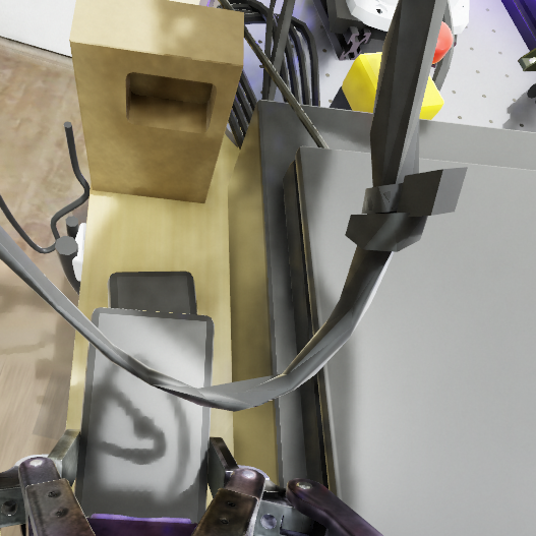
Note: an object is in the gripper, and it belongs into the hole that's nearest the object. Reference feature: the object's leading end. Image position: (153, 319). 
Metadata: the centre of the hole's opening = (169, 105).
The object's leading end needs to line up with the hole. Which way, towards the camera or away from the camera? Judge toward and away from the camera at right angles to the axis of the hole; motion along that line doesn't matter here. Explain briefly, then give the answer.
Leading end at (153, 319), hole at (169, 105)
Gap along the axis ≈ 184.3 mm
Pushed straight in, it lands at (171, 74)
Its miss has a component of 30.7 px towards the camera
Scale that way ≈ 1.6 px/mm
Offset = 30.7 / 1.6 = 19.2 mm
Answer: away
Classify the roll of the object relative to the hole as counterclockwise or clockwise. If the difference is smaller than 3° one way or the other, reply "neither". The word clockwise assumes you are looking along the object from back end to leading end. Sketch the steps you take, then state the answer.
Across its leading end, its midline runs from (98, 315) to (207, 323)
Matched to the hole, that would run from (97, 314) to (207, 324)
So it's rolled about 2° counterclockwise
Answer: neither
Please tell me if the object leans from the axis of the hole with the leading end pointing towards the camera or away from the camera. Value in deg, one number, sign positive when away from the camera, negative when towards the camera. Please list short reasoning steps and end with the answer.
If it were straight, the object would be seen about 65° from end-on
It's seen about 70° from end-on
Its back end leans 70 - 65 = 5° away from the camera, so its leading end points towards the camera
Answer: -5
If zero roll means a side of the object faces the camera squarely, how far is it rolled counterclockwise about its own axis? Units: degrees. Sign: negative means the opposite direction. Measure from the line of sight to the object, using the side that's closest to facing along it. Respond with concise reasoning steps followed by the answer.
Across its leading end, its midline runs from (98, 315) to (207, 323)
Square to the camera, that would run from (98, 315) to (207, 323)
So it's rolled about 0°
Answer: 0
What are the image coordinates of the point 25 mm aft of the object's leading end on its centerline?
(150, 362)
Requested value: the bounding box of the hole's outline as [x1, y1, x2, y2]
[125, 71, 218, 134]
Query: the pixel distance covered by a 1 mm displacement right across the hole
1.3
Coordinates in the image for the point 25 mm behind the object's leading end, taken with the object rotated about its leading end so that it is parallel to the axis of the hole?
(150, 361)
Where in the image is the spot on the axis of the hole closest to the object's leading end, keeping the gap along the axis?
(152, 332)
